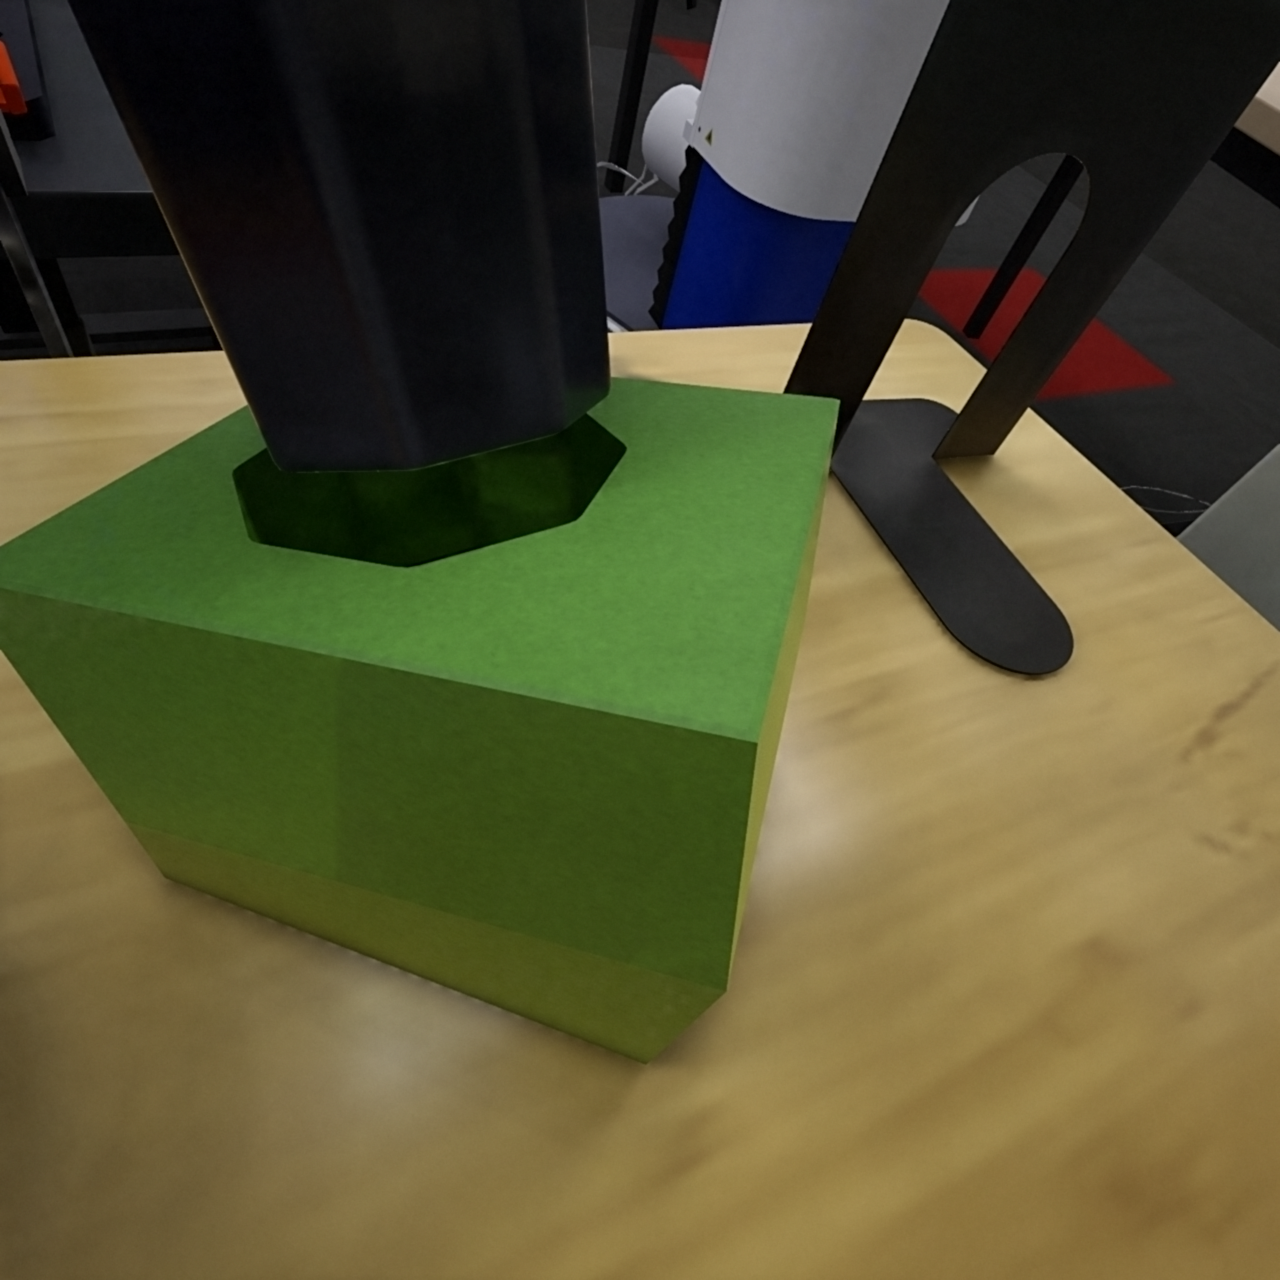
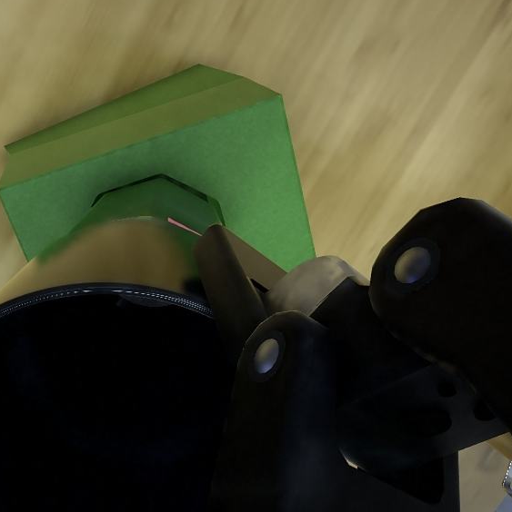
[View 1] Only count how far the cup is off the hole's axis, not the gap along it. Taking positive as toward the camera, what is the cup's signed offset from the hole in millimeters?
-3 mm
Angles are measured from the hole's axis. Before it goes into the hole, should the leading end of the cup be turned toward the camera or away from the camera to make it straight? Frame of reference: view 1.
away
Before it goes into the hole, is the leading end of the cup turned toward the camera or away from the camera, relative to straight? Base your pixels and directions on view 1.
toward
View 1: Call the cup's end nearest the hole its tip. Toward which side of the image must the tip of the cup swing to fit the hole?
Left
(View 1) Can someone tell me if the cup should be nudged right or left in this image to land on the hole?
It should be nudged left.
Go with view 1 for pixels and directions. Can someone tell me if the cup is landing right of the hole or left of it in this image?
It's landing right of it.
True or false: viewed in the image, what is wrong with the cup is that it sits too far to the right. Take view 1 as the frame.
True
